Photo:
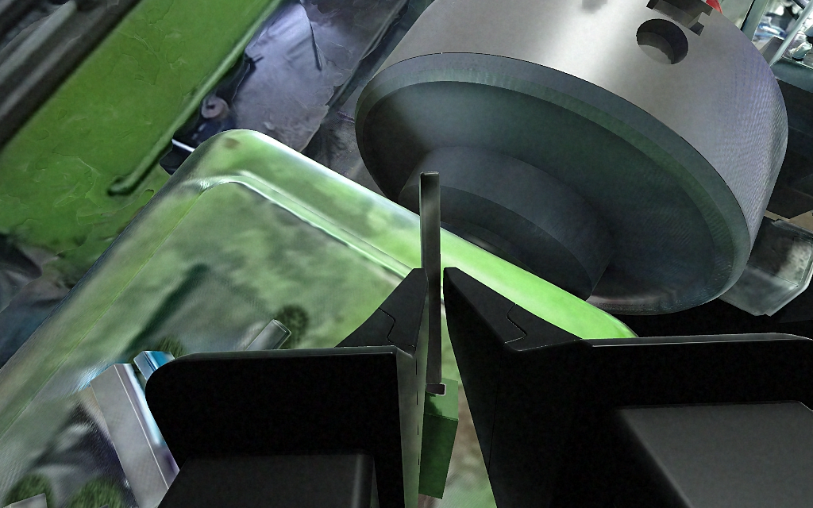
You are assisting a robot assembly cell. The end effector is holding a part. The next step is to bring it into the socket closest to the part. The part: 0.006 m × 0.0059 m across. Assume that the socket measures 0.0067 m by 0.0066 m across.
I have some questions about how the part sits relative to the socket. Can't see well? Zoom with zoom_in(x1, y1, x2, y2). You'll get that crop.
zoom_in(330, 300, 490, 460)
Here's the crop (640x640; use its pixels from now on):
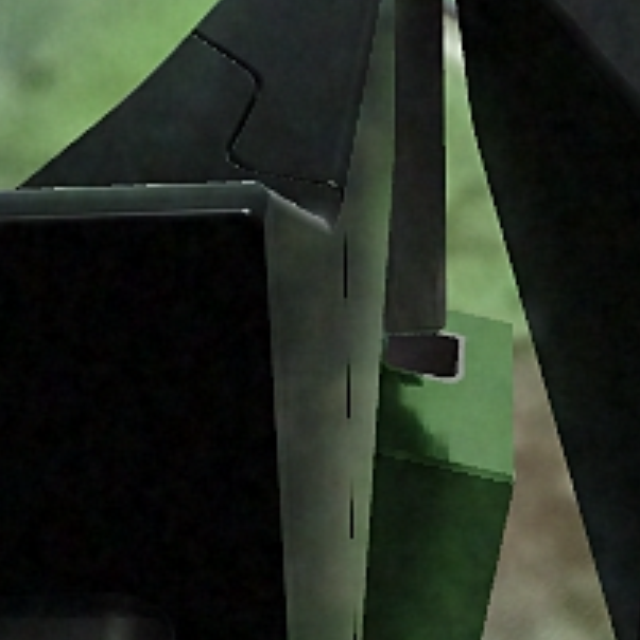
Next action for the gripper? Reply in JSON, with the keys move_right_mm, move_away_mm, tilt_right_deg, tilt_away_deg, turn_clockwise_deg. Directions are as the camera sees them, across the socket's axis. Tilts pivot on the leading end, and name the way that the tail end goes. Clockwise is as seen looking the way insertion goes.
{"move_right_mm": 1.5, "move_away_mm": 3.8, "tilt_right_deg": 10, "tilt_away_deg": 2, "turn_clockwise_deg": 12}
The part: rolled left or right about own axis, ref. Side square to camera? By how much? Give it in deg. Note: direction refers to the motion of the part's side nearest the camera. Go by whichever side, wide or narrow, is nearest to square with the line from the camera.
right, 7 degrees
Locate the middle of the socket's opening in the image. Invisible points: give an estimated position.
(422, 351)
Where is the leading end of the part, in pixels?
(411, 319)
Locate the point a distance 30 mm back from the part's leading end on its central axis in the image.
(406, 11)
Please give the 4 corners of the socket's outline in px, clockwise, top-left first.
(390, 323), (459, 338), (457, 380), (384, 365)
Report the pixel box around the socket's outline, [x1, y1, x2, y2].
[384, 323, 459, 380]
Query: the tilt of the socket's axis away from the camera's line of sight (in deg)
56 degrees
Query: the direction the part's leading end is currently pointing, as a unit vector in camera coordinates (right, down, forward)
[0.03, 0.97, 0.24]
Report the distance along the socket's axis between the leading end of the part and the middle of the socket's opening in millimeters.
5.5 mm
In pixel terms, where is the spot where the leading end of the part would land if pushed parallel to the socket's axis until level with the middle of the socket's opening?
(402, 371)
